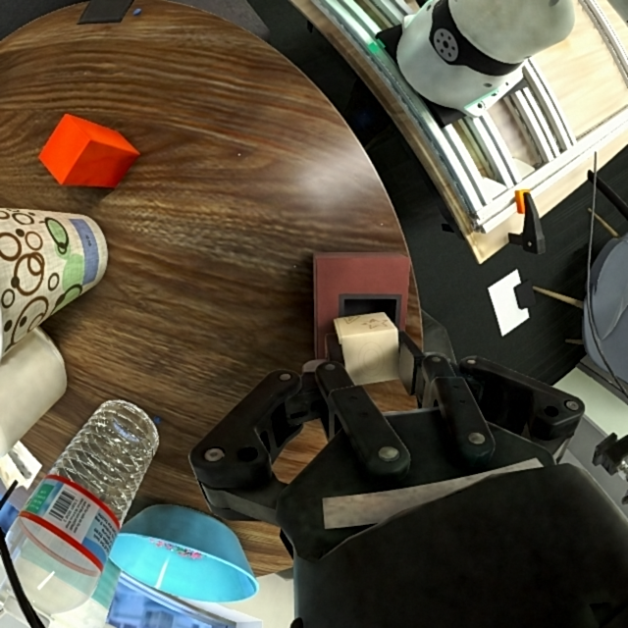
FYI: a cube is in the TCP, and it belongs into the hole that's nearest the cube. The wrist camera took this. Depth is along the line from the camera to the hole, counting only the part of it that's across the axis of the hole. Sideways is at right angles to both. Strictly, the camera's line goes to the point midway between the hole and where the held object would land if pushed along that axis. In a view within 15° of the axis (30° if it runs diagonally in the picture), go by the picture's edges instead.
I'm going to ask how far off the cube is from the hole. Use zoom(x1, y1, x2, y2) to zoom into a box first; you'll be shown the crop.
zoom(290, 240, 430, 380)
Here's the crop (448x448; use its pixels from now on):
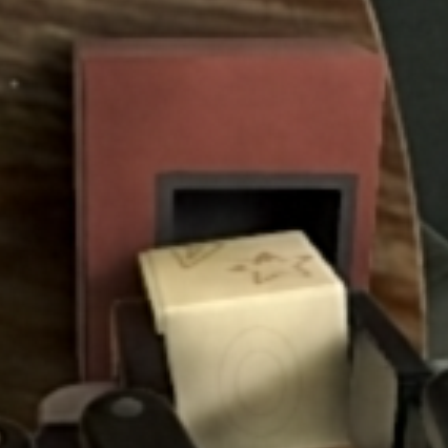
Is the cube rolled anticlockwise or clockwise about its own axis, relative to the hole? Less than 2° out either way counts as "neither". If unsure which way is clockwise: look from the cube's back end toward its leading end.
Anticlockwise
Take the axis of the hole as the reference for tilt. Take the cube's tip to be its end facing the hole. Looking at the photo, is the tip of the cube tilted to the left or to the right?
To the right.
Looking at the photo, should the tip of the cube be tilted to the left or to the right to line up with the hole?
To the left.
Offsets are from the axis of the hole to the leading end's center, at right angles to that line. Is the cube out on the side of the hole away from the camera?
Yes
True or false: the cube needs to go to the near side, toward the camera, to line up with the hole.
True
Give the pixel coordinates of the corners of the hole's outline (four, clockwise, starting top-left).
(173, 189), (341, 185), (329, 342), (169, 350)
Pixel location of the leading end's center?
(229, 312)
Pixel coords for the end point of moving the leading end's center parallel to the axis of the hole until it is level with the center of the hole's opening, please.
(227, 308)
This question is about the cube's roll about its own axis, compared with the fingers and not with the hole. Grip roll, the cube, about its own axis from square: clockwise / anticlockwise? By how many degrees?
7° anticlockwise
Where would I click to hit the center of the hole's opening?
(255, 269)
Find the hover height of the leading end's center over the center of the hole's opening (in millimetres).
2
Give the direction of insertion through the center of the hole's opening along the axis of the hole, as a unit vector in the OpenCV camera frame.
[-0.06, -0.32, 0.94]
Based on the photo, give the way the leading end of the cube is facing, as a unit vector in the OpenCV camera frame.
[-0.03, -0.33, 0.94]
